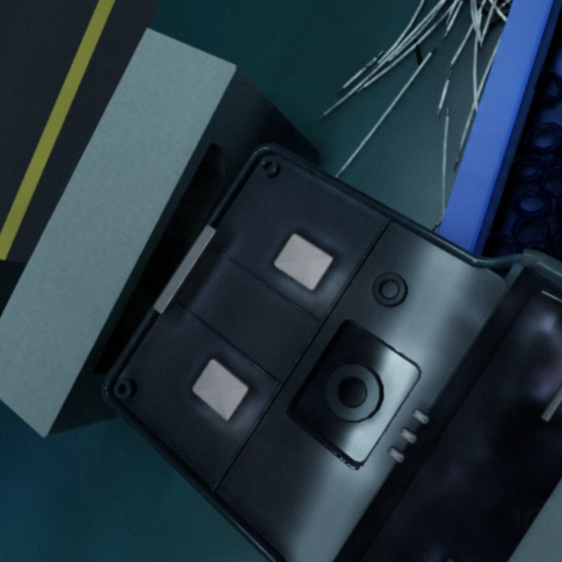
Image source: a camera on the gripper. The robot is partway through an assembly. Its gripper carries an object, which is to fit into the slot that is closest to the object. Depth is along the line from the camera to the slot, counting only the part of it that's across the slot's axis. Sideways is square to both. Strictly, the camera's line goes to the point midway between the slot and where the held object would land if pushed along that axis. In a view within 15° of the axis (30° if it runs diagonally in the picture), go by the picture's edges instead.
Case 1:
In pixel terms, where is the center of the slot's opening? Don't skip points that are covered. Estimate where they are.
[166, 262]
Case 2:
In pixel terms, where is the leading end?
[193, 269]
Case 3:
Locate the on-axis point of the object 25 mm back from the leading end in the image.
[257, 317]
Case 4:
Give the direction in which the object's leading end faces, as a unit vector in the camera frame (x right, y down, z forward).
[-0.77, -0.50, 0.38]
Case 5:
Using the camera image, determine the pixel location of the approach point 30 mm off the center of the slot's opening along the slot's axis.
[235, 305]
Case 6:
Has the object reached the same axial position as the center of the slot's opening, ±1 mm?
no
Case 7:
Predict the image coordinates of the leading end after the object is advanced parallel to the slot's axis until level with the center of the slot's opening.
[140, 236]
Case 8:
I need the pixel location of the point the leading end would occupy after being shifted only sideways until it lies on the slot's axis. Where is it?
[214, 292]
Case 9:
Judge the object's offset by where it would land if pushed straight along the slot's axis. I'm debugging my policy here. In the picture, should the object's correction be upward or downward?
Downward
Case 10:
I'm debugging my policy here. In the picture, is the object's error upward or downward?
Upward
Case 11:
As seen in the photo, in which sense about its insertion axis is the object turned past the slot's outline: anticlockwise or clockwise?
clockwise
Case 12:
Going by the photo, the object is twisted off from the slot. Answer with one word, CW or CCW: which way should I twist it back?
CCW
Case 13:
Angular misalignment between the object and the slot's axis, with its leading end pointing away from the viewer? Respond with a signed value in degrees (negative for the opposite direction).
1.5
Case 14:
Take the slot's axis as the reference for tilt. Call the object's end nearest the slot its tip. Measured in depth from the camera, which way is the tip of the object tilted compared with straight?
Away from the camera
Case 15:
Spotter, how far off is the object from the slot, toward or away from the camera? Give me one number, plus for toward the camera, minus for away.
+19.6 mm
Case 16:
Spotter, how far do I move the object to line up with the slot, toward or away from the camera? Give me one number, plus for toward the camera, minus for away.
-19.6 mm
